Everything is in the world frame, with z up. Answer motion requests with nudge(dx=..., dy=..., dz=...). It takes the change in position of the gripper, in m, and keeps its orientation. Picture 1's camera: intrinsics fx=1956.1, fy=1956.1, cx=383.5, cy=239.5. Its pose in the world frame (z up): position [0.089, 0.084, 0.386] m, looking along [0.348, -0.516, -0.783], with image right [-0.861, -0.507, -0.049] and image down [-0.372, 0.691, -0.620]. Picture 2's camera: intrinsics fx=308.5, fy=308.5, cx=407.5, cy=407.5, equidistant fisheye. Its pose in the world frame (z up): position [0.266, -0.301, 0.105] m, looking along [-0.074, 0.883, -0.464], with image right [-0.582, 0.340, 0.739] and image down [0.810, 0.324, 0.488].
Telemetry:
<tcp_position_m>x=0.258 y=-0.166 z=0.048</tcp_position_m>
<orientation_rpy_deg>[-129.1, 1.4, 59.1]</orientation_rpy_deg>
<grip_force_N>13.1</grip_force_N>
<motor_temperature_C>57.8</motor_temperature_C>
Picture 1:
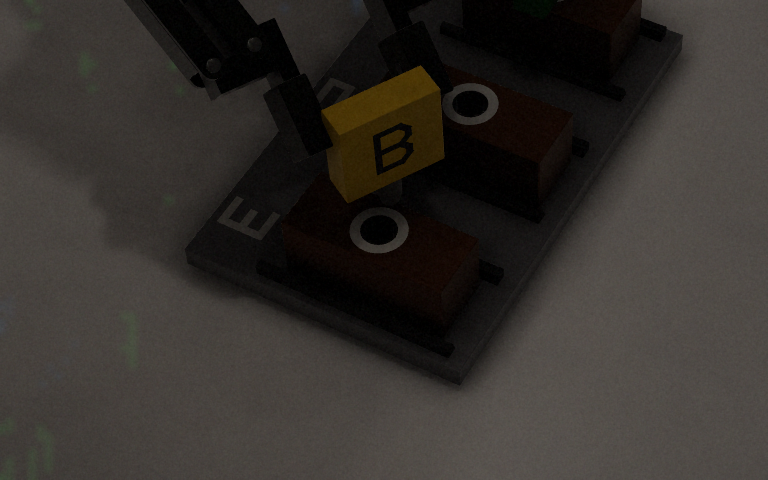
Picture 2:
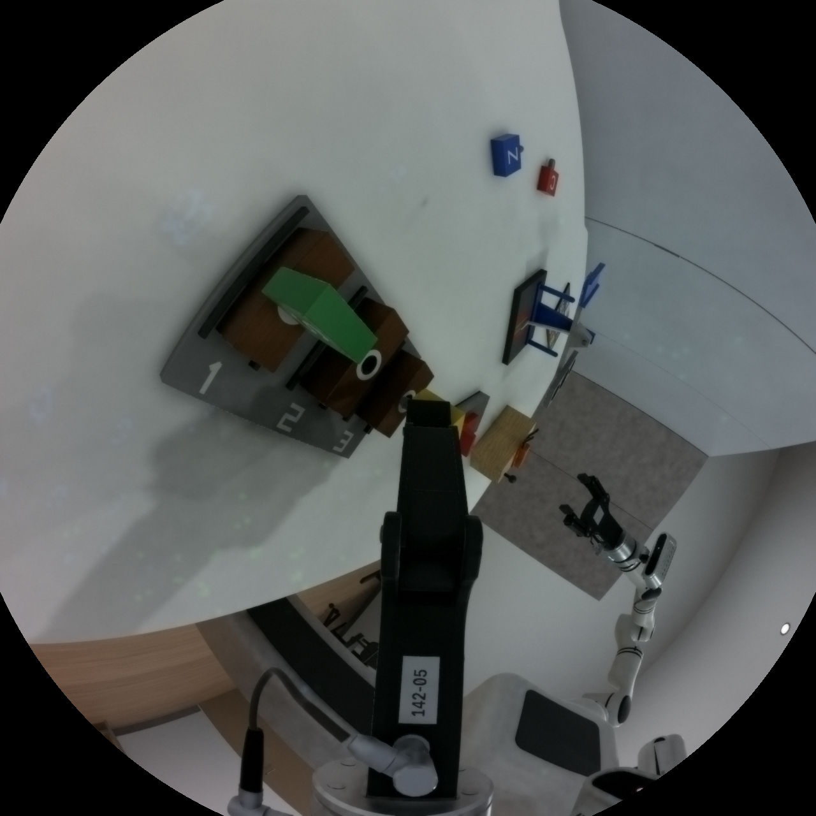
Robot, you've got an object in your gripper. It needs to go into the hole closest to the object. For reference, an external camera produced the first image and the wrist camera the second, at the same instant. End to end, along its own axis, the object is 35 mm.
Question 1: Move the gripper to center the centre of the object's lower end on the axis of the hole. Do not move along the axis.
nudge(dx=-0.002, dy=0.008, dz=0.000)
